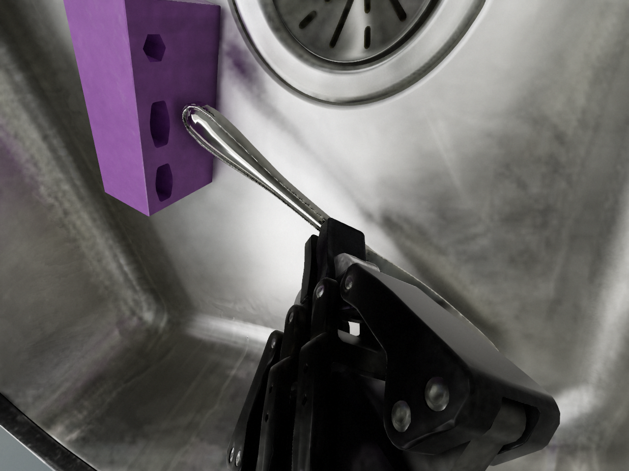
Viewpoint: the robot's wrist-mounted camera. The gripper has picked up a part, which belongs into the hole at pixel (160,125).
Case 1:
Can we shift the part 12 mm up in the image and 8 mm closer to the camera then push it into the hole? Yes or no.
No. That move goes the wrong way. Swing the part's rear end 14.5° up in the image and 13.3° closer to the camera, pivoting on its leading end. Shift the part 12 mm down in the image and 8 mm closer to the camera. Then slide it straight in.
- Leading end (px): (184, 108)
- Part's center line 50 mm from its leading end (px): (262, 172)
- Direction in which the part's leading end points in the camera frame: [-0.77, -0.63, -0.07]
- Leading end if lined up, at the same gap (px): (165, 127)
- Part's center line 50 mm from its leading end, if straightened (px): (268, 147)
